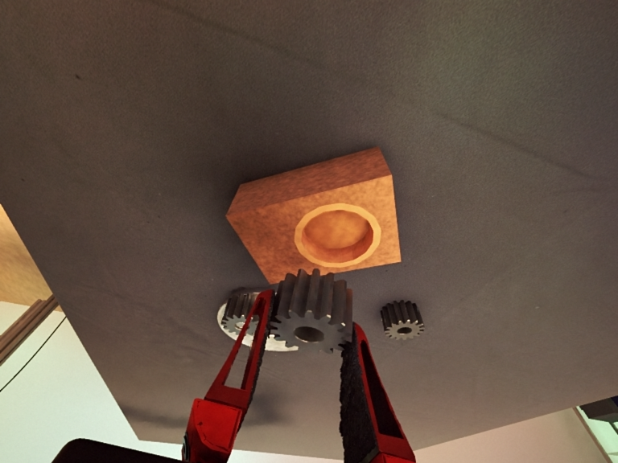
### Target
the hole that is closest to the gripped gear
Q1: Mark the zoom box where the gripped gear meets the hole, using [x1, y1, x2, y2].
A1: [200, 200, 400, 400]
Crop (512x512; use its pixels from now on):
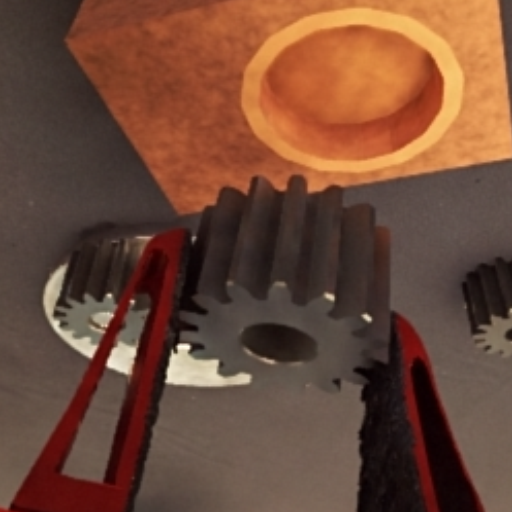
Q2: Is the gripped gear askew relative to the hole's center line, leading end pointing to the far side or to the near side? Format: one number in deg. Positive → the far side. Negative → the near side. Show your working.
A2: Leading end at [295, 236]
20 mm back along its center line: [282, 319]
If it were straight, that would be at [293, 320]
The difference has a component of 0.8 px to the near side
At about 2.59 px/mm, that's 0.8 / 2.59 = 0.3 mm
Its tail end leans asin(0.3 / 20) = 1° that way, so its leading end points to the far side
=> 1
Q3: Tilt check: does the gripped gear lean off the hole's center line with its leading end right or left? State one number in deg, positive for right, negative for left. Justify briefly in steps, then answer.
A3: Leading end at [295, 236]
20 mm back along its center line: [282, 319]
If it were straight, that would be at [293, 320]
The difference has a component of 11.4 px left
At about 5.02 px/mm, that's 11.4 / 5.02 = 2.3 mm
Its tail end leans asin(2.3 / 20) = 7° that way, so its leading end points right
=> 7
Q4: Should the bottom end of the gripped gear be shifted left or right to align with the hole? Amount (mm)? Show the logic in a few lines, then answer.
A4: Leading end at [295, 236], hole at [350, 99]
Gap along the axis ≈ 37.2 mm
Pushed straight in, it lands at [296, 120]
Its miss has a component of 54.8 px left
Scale that way ≈ 3.82 px/mm
Offset = 54.8 / 3.82 = 14.3 mm
=> Right, 14.3 mm
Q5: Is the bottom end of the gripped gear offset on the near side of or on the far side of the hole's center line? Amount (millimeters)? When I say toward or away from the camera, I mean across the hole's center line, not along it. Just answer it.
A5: Far side, 7.0 mm
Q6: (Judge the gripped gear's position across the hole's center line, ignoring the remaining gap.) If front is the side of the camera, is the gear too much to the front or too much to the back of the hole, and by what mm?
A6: Too much to the back, 7.0 mm.
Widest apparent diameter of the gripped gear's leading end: 190 px
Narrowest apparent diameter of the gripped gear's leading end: 114 px
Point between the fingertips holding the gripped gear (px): [288, 273]
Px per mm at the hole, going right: 3.9
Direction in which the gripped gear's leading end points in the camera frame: [0.15, -0.64, 0.76]
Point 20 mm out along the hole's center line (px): [355, 156]
